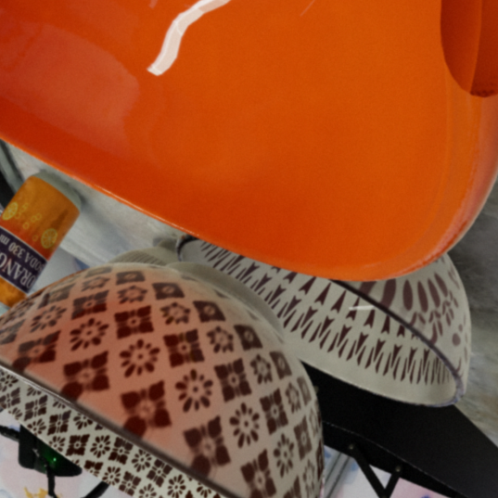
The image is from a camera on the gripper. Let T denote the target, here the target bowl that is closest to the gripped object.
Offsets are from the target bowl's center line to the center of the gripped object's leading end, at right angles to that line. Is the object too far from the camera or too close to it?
Too close to the camera, by 4.6 mm.

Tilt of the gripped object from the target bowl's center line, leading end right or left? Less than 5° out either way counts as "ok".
ok

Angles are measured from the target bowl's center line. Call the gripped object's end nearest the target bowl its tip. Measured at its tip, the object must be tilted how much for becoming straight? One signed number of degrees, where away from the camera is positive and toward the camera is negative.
-19°

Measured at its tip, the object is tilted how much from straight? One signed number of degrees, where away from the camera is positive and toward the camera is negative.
+19°
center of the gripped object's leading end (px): (216, 315)
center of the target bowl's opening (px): (312, 332)
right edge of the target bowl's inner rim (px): (434, 402)
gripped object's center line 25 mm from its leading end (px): (182, 374)
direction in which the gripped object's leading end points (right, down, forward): [0.35, -0.78, 0.53]
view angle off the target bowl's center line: 75°
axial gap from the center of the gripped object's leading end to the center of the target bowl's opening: 12.7 mm
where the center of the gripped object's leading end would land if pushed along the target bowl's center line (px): (234, 284)
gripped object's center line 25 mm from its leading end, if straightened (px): (180, 378)
